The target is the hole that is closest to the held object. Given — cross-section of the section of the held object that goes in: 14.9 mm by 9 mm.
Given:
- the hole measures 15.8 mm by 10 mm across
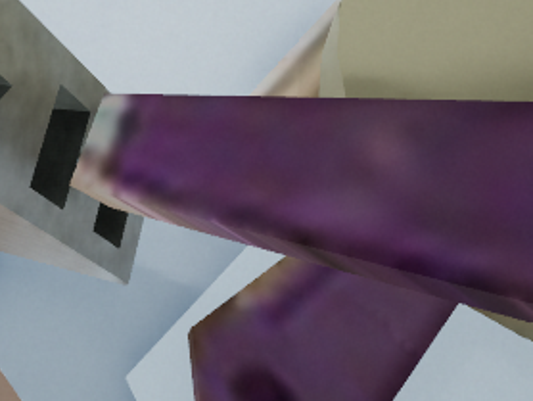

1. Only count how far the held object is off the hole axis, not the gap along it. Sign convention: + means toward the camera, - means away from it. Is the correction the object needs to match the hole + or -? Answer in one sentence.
The correction is +.
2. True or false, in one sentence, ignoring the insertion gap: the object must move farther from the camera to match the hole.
False, it must not move farther from the camera.
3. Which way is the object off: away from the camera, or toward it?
away
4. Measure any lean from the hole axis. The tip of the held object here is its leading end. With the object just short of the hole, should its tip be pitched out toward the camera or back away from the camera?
Out toward the camera
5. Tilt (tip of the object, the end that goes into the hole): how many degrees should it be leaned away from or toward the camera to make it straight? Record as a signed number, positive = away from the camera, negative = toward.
-13°
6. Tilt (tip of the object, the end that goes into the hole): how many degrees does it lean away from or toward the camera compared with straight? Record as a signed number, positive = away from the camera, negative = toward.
13°
